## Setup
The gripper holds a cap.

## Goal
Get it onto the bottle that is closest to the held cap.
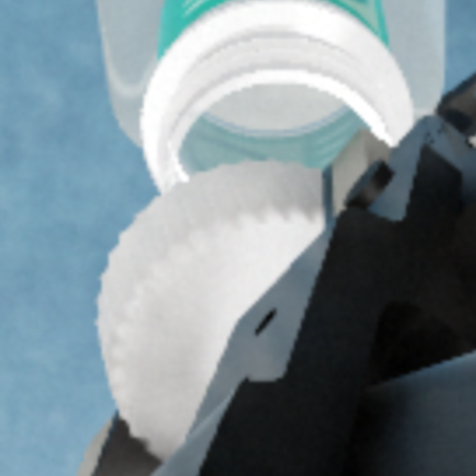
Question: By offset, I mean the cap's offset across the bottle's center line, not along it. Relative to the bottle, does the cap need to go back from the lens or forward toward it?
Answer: Forward toward the lens, 4.8 mm.
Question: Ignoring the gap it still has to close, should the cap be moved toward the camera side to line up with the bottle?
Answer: Yes
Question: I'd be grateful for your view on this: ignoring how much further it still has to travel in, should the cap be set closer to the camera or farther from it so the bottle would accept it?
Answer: closer
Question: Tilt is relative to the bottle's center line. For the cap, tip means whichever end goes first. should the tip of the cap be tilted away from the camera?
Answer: no
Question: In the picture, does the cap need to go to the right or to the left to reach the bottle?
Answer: It needs to go to the right.
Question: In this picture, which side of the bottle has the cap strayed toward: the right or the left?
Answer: It has strayed toward the left.
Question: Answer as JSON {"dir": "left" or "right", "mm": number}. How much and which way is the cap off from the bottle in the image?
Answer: {"dir": "left", "mm": 3.8}
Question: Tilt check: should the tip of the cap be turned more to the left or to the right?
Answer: right
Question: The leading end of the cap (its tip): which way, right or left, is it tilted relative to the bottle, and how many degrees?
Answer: Left, 11°
